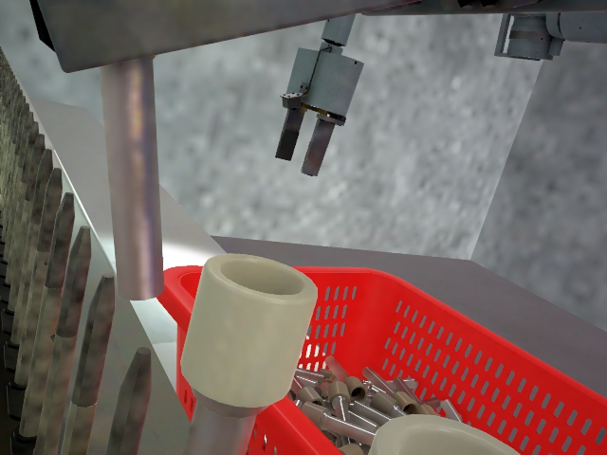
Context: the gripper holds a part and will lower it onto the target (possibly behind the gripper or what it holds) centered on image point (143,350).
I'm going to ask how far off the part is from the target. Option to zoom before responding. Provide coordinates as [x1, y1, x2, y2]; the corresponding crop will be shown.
[30, 180, 240, 390]
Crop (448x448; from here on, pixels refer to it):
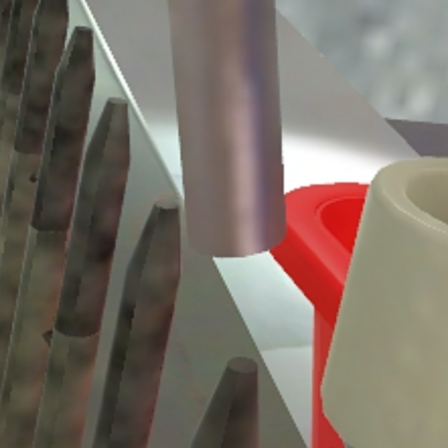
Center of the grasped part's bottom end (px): (237, 235)
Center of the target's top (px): (242, 364)
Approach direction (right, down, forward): [-0.26, 0.94, 0.24]
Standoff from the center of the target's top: 18 mm
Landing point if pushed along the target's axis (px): (211, 359)
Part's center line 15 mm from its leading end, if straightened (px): (260, 125)

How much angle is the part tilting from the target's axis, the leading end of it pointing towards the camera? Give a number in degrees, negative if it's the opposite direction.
-3

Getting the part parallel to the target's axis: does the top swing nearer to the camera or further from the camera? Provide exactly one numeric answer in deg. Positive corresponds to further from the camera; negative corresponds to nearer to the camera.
3

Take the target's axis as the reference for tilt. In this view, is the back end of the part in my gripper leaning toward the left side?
Yes
